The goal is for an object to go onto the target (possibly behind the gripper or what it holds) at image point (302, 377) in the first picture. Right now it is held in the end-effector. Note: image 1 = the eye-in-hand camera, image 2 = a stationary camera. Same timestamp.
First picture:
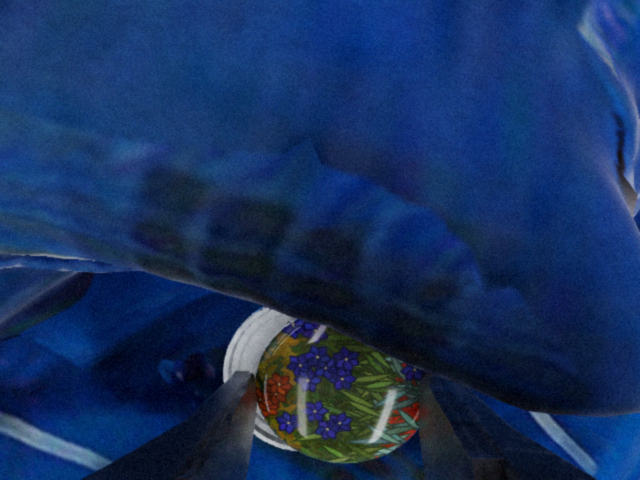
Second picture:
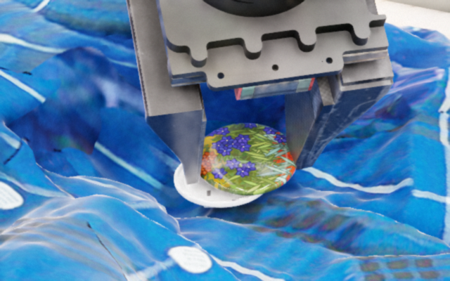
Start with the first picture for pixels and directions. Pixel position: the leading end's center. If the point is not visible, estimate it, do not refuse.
[343, 385]

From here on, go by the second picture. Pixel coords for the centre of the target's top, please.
[222, 174]

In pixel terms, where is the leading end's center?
[246, 160]

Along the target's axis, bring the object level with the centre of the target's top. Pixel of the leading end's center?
[246, 170]

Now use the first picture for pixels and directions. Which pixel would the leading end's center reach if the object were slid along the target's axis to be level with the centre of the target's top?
[343, 377]

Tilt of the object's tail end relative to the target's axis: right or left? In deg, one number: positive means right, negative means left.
1.4

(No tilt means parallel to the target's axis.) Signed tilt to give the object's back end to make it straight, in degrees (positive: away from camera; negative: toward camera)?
-10.3°

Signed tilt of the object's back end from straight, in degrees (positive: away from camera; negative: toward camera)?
+10.3°

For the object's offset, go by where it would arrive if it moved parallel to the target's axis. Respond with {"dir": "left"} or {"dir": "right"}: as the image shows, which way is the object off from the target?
{"dir": "right"}

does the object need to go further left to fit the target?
yes

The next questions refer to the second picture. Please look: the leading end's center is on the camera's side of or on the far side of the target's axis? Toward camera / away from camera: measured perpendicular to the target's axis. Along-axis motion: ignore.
Far side

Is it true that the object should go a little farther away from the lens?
No
